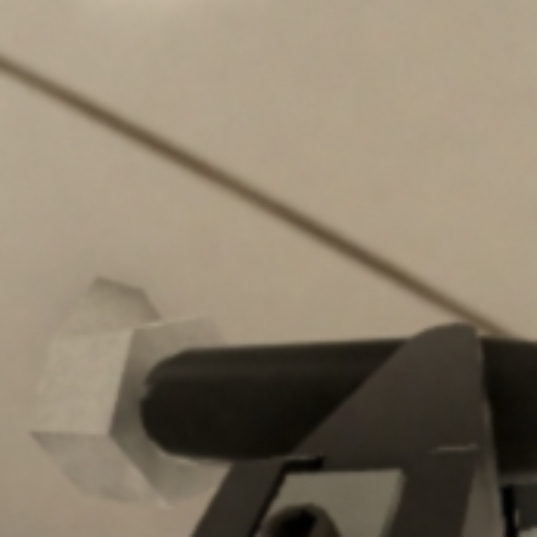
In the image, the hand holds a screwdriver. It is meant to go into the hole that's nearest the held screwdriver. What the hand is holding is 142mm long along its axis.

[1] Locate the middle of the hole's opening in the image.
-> (189, 408)
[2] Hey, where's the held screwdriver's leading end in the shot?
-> (171, 405)
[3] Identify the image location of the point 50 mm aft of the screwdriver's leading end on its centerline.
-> (473, 412)
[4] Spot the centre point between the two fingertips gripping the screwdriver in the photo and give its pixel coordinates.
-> (466, 383)
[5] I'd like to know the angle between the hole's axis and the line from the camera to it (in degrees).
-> 41°
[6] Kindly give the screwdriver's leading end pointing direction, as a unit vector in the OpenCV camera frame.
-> [-0.82, 0.07, 0.57]
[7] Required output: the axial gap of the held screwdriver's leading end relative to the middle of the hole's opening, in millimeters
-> 5.8 mm
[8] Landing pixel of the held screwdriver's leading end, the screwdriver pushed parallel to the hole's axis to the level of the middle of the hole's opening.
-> (149, 405)
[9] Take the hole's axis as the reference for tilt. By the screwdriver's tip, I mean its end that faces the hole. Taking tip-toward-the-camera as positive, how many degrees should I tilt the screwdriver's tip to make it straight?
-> -6 degrees
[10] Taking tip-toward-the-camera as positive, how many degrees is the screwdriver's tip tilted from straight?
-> 6 degrees
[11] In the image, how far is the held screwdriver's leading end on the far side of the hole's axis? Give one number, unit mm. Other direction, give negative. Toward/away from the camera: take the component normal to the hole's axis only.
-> -9.0
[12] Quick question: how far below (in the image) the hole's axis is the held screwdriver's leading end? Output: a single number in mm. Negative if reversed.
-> -0.6
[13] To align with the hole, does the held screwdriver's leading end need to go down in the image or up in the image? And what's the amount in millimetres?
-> down, 0.6 mm
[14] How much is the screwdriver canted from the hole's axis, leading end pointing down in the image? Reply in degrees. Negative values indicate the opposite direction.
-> -3
